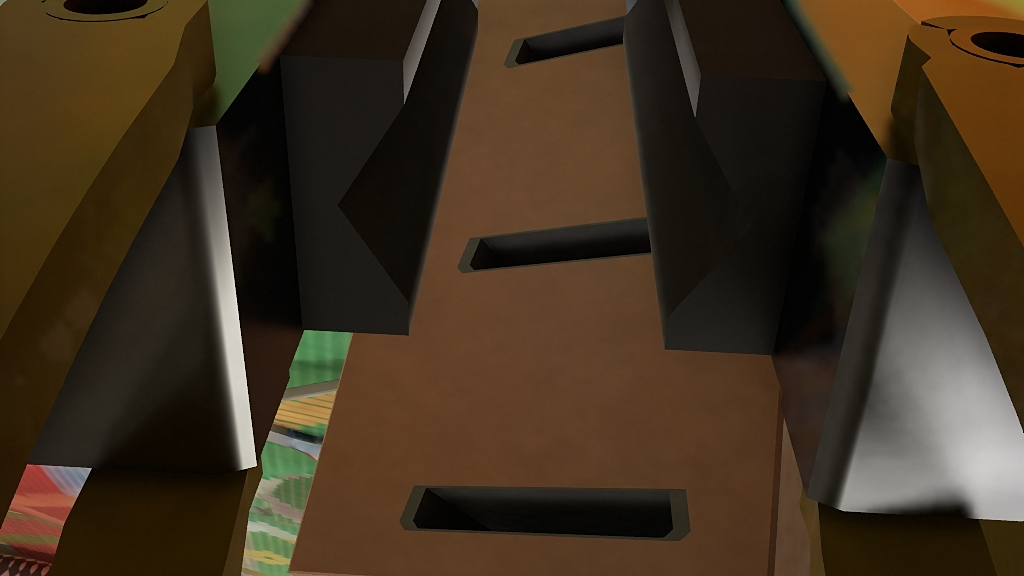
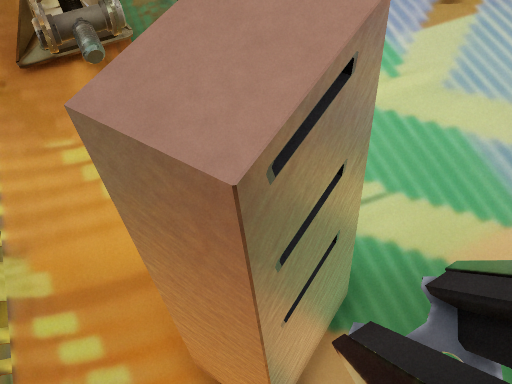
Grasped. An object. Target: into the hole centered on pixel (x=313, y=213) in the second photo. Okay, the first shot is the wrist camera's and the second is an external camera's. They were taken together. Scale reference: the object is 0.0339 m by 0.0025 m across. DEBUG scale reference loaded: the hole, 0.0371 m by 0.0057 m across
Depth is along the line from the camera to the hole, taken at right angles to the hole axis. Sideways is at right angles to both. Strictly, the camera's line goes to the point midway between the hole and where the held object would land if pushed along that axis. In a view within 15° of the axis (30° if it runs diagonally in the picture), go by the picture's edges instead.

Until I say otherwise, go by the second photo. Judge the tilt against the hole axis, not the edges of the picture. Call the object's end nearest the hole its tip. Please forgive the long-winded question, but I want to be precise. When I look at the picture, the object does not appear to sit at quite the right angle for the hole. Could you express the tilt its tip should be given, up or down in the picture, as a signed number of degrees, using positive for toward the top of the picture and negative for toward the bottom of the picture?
-29°
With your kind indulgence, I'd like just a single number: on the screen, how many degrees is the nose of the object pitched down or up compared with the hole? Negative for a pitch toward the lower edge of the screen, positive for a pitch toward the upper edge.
+29°
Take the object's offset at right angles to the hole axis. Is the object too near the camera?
No
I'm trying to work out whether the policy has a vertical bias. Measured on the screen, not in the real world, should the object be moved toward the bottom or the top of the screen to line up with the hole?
Top
